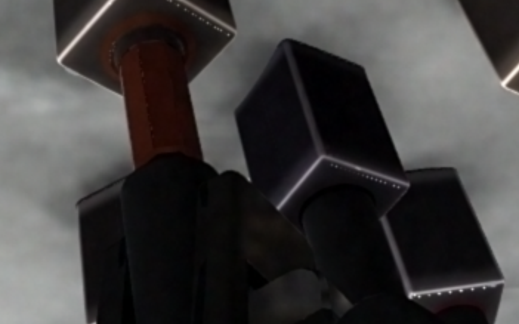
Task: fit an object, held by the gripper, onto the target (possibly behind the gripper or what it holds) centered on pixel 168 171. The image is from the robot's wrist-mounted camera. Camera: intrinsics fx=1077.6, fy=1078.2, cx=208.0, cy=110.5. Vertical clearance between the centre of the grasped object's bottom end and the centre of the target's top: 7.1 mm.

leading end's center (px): [171, 189]
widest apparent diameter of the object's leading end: 102 px
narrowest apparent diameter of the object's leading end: 66 px
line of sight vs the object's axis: 50°
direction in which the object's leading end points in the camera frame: [-0.15, -0.70, 0.70]
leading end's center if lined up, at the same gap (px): [174, 201]
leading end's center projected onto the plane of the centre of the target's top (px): [165, 159]
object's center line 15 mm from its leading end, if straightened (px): [182, 259]
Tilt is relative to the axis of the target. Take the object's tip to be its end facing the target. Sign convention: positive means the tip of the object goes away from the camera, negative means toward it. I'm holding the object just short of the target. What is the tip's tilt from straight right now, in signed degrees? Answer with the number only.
-3
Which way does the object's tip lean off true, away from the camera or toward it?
Toward
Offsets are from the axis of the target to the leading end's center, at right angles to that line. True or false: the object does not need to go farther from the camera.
False
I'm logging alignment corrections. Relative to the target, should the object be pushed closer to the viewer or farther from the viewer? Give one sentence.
It should be pushed farther from the viewer.
